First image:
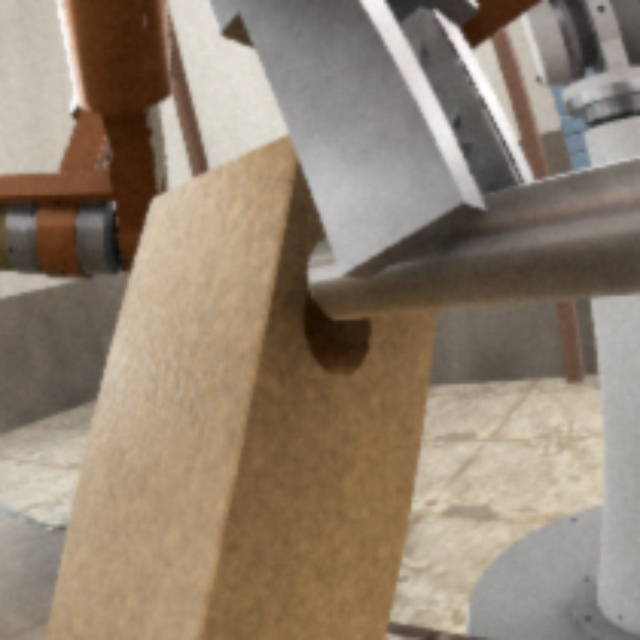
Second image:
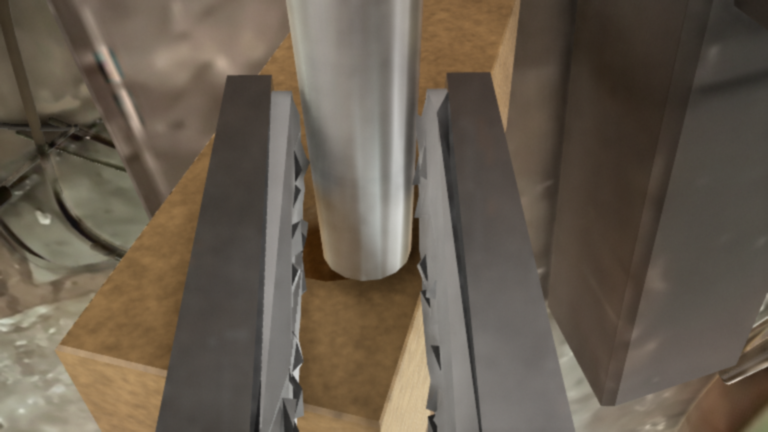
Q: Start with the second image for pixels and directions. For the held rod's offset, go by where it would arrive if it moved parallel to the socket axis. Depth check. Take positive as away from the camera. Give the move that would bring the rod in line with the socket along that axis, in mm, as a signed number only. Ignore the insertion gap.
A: +5.7
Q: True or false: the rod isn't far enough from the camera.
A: True
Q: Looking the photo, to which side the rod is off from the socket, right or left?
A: Right
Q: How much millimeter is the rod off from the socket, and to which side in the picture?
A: 4.2 mm to the right
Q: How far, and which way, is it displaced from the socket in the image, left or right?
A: 4.2 mm right
